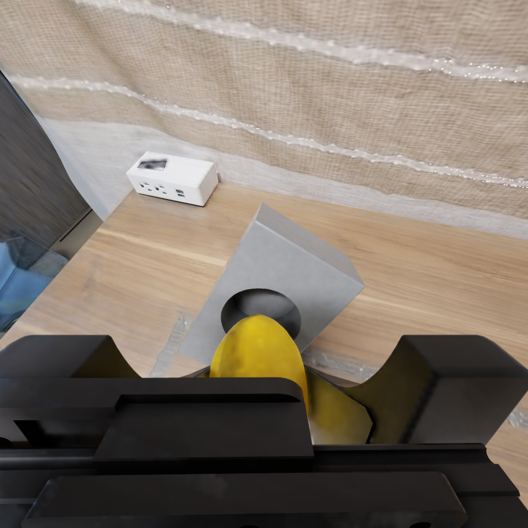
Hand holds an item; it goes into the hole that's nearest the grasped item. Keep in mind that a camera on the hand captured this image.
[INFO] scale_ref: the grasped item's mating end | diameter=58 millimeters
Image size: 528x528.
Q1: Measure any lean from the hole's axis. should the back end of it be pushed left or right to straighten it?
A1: left
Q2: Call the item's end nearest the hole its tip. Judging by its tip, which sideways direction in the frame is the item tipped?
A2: Left
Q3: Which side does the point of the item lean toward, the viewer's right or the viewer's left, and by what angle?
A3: The viewer's left, 8°
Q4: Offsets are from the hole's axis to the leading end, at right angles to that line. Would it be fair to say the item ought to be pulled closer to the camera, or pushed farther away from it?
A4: pushed
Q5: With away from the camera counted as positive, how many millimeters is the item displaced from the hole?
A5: -9.8 mm
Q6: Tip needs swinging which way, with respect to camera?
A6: Away from the camera.
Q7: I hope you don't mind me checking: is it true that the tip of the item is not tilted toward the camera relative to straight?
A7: No
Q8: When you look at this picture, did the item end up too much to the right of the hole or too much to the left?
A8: left
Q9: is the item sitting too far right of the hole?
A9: no
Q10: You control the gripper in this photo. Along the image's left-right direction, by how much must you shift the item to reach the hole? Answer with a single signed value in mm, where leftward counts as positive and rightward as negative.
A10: -3.7 mm
